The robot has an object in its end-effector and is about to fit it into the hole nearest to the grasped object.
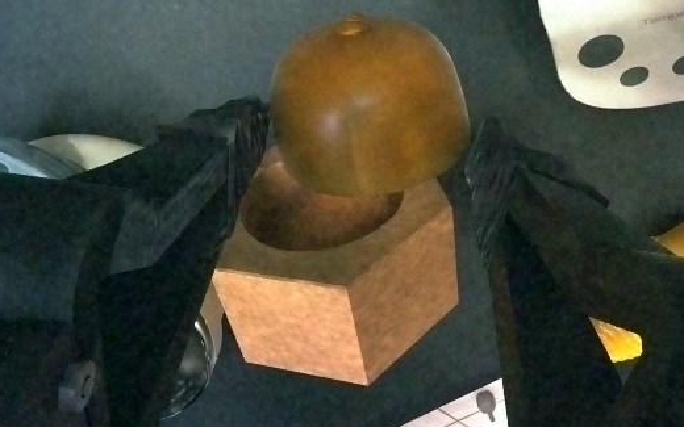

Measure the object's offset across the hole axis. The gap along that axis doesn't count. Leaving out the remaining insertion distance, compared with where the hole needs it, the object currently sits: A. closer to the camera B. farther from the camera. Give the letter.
A
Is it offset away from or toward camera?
Toward
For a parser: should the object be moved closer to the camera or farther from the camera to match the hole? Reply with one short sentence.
It should be moved farther from the camera.
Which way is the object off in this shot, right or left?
It's off to the right.
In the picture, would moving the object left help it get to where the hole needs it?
Yes
